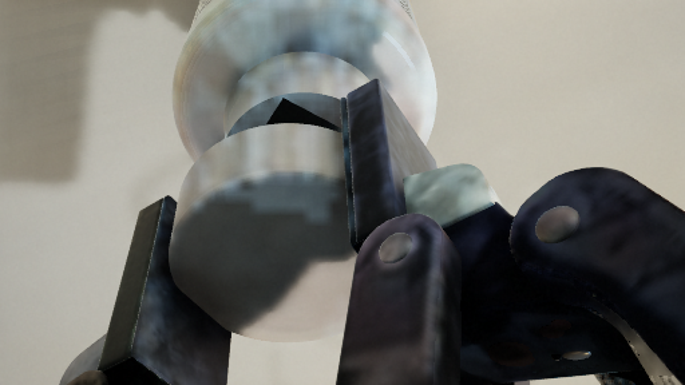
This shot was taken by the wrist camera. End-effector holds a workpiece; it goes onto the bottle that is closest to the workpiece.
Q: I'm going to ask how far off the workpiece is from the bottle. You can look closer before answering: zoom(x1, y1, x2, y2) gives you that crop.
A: zoom(100, 0, 410, 310)
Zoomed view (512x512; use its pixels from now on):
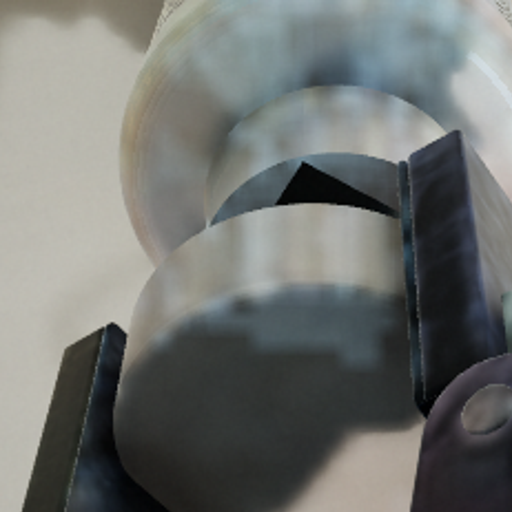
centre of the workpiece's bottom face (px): (314,355)
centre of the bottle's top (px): (338,275)
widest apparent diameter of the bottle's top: 276 px
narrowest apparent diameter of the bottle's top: 231 px
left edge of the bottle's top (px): (197,272)
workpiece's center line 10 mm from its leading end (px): (314,421)
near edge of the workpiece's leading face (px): (317,203)
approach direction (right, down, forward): [-0.04, -0.56, 0.82]
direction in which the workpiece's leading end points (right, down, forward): [-0.05, -0.63, 0.77]
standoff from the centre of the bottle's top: 10 mm
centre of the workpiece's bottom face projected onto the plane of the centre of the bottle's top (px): (316,303)
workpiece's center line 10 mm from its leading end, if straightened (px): (312,414)
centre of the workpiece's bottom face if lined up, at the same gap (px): (337,328)
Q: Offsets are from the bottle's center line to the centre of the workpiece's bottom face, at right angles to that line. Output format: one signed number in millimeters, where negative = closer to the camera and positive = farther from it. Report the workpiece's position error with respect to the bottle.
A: 4
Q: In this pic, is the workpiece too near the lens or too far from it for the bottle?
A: Too far
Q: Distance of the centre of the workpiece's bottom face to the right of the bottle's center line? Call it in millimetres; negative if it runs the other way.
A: -2
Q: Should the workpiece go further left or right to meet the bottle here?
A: right
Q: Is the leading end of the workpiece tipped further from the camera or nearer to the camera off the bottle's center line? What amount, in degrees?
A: 5° nearer
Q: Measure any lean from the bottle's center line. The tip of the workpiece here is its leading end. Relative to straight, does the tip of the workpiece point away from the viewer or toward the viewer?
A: toward
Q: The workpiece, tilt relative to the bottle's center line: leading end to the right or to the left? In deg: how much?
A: 1° left
